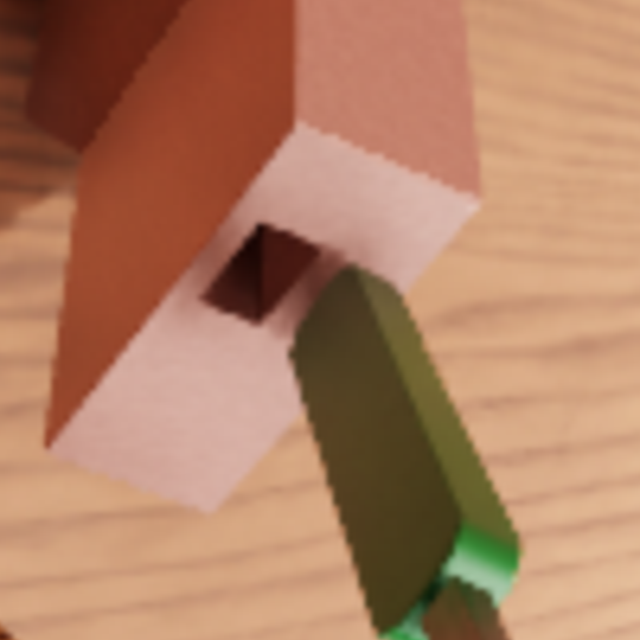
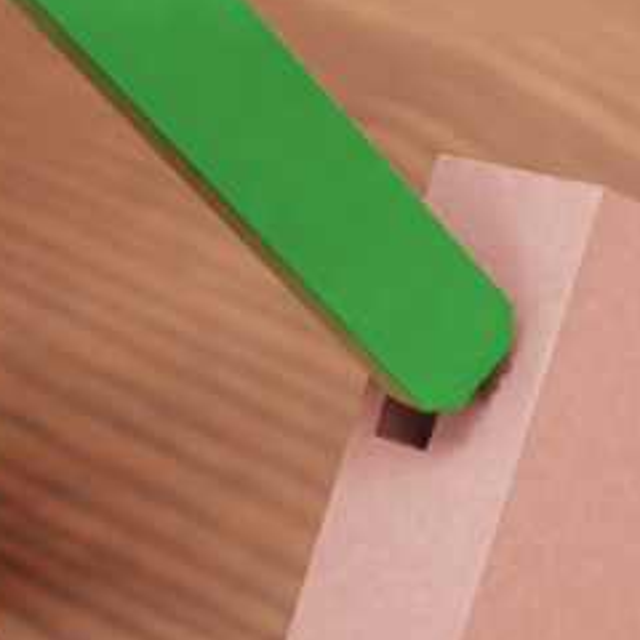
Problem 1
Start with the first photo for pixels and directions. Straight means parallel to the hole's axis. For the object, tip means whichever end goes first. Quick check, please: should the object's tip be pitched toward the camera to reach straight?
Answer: Yes

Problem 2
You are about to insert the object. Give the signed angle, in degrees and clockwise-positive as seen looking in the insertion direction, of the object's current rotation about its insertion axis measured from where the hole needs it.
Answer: +5°

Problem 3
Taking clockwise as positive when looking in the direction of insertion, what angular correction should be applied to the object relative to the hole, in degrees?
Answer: -5°

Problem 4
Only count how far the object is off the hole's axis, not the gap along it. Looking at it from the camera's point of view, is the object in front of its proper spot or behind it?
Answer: behind

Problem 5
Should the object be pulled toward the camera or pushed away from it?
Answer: pulled

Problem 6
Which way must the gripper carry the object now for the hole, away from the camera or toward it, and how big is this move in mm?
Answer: Toward the camera, 3 mm.

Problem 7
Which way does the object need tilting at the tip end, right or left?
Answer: Right

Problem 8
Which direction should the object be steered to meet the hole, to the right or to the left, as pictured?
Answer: It should be steered to the left.
